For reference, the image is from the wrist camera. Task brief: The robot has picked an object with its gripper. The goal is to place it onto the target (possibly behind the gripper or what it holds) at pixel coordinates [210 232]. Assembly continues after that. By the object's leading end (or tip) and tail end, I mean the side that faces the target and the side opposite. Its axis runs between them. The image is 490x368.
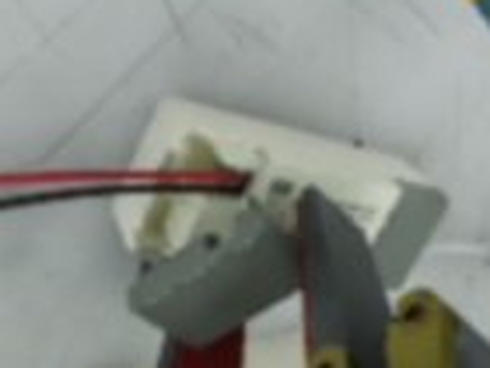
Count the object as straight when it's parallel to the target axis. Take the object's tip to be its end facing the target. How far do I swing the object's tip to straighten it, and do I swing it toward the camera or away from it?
3°, away from the camera
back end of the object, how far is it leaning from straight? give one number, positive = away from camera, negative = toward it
+3°
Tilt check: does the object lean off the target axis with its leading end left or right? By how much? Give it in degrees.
17° right
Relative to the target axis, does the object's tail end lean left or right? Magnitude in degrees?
17° left
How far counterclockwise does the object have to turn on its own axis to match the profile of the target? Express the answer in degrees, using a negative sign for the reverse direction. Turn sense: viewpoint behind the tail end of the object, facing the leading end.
25
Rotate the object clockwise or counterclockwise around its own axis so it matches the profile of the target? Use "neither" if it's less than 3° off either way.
counterclockwise
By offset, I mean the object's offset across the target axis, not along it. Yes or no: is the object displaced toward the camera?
Yes
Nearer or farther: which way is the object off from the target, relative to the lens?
Nearer
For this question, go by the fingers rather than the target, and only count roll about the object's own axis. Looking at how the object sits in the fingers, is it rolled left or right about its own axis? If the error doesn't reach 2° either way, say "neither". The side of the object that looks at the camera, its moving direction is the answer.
right
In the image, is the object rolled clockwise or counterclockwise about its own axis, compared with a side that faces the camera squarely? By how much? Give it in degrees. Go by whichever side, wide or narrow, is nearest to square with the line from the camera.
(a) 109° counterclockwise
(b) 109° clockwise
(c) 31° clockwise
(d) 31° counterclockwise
d
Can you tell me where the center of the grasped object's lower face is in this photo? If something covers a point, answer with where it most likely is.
(219,244)
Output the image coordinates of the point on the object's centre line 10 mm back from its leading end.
(224,275)
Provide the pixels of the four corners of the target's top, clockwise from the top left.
(205,199), (244,205), (215,263), (176,259)
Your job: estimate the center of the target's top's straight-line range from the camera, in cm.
17.6 cm
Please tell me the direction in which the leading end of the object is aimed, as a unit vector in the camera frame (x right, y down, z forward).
[-0.18, -0.57, 0.80]
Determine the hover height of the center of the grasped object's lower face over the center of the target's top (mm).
8.2
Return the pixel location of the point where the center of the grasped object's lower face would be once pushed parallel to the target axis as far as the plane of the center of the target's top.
(209,225)
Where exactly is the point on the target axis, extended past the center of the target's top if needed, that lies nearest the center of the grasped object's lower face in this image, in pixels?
(221,251)
